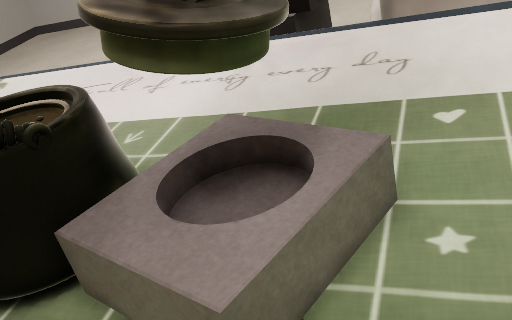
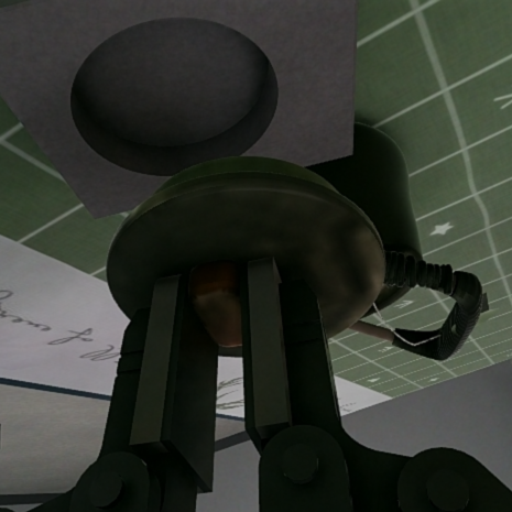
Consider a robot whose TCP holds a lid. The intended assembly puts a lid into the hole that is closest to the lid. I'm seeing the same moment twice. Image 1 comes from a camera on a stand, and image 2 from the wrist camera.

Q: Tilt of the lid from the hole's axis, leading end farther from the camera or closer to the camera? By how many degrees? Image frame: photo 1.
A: Farther, 4.2 degrees

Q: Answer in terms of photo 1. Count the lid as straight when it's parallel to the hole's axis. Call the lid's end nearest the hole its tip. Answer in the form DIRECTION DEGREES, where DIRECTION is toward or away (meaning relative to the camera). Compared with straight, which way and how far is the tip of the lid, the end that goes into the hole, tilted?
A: away 4.2

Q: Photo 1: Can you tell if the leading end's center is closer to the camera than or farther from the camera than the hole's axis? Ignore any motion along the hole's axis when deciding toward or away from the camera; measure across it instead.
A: Closer

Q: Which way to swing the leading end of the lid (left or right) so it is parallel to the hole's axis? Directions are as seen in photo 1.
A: Right

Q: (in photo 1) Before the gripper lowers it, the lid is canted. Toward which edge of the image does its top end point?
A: Right
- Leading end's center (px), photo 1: (187, 45)
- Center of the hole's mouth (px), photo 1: (234, 174)
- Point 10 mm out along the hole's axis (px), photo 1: (227, 151)
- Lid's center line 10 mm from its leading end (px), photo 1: (186, 11)
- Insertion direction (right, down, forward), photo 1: [0.22, 0.85, 0.47]
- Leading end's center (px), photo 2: (246, 239)
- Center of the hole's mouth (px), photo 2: (178, 109)
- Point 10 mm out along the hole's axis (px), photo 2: (183, 134)
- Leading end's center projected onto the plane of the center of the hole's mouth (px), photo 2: (209, 78)
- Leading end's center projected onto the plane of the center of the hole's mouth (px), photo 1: (231, 195)

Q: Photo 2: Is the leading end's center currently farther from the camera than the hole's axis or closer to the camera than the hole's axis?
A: Closer

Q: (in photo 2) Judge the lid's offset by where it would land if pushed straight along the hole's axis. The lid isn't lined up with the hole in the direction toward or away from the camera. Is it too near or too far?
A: Too near
